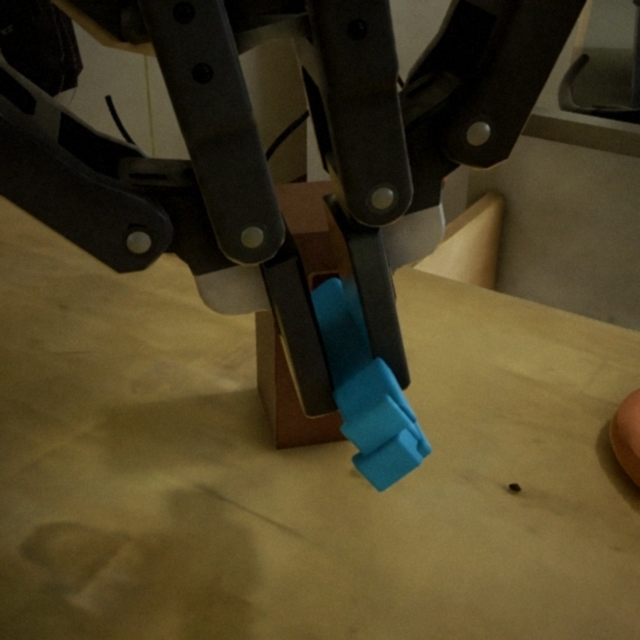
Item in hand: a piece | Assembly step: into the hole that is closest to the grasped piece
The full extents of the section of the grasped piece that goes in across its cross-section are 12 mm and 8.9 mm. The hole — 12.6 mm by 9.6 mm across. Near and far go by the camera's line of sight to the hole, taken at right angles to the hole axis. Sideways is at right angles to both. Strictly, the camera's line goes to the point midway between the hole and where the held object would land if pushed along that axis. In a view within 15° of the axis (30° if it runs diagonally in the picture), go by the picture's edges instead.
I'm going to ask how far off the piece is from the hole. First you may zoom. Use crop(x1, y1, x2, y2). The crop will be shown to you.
crop(180, 200, 400, 420)
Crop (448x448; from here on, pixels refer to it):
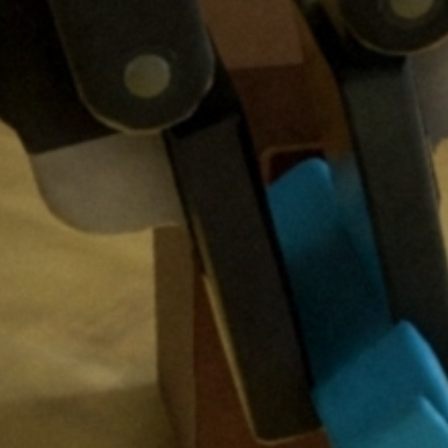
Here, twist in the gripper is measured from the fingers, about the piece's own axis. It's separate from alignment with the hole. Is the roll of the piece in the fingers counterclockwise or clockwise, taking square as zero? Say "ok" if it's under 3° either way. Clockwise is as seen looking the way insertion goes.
Counterclockwise
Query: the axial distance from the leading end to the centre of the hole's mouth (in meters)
0.0073 m
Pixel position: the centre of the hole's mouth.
[321, 184]
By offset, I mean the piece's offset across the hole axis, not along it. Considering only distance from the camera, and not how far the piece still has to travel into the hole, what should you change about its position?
Move it farther from the camera
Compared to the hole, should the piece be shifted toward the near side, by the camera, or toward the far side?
Toward the far side, 3.6 mm.
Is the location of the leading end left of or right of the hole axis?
Left
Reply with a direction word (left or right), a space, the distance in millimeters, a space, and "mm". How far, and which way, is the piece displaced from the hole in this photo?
left 3.9 mm
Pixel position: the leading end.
[295, 205]
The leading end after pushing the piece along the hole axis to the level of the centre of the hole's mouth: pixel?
[280, 176]
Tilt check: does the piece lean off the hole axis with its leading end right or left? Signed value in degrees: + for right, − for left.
0
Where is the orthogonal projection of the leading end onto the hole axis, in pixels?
[337, 213]
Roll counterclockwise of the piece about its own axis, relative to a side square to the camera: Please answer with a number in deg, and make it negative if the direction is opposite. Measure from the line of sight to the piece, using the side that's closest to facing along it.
13
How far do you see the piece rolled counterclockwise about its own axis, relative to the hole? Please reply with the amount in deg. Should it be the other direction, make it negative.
36
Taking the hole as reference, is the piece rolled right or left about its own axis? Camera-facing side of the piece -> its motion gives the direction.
Left
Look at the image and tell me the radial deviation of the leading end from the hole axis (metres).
0.0053 m
